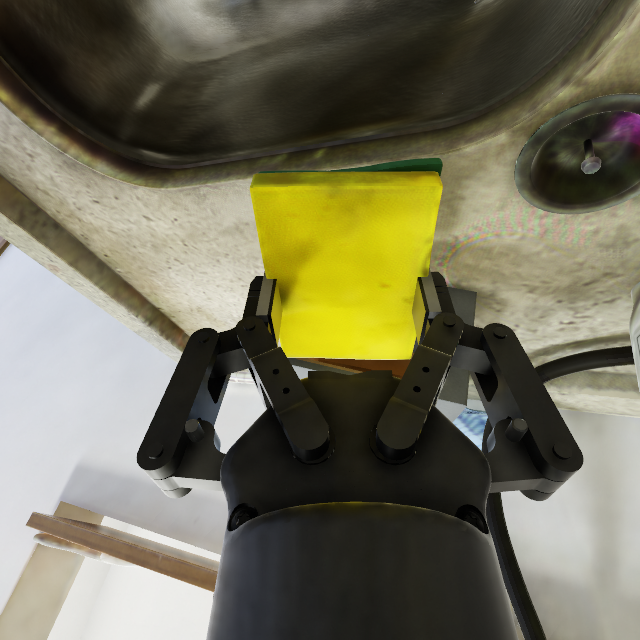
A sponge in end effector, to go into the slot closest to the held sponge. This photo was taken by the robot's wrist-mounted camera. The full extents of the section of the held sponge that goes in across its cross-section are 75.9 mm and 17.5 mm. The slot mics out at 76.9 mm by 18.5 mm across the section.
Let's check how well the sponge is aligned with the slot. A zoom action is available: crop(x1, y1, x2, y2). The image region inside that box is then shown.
crop(180, 60, 560, 440)
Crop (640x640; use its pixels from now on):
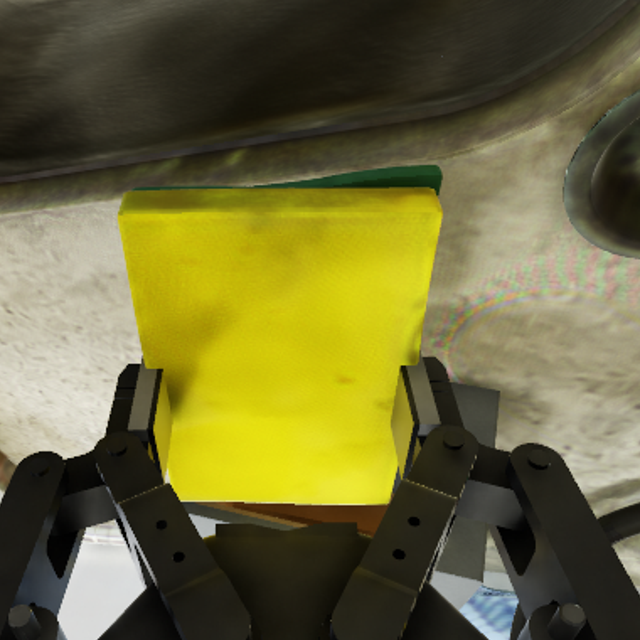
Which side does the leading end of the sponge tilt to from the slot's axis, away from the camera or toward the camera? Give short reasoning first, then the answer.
If it were straight, the sponge would be seen about 26° from end-on
It's seen about 39° from end-on
Its back end leans 39 - 26 = 13° away from the camera, so its leading end points toward the camera
So: toward
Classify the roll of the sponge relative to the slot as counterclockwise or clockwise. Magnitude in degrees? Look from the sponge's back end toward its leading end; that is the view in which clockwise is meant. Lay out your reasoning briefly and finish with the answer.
Across its leading end, its midline runs from [175, 487] to [386, 488]
Matched to the slot, that would run from [180, 469] to [386, 508]
So it's rolled about 13° counterclockwise
So: 13 degrees counterclockwise
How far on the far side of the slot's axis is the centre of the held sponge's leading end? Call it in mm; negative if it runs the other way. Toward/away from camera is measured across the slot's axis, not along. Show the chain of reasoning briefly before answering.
Leading end at [279, 488], slot at [317, 505]
Gap along the axis ≈ 16.7 mm
Pushed straight in, it lands at [279, 507]
Its miss has a component of 4.5 px toward the camera
Scale that way ≈ 2.43 px/mm
Offset = 4.5 / 2.43 = 1.9 mm
So: -1.9
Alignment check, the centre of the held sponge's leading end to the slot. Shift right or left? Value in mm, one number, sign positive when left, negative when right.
-14.0
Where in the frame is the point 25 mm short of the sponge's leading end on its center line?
[279, 440]
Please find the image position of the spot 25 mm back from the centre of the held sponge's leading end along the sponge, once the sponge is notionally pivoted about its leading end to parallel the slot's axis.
[279, 454]
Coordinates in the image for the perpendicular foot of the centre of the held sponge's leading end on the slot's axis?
[319, 485]
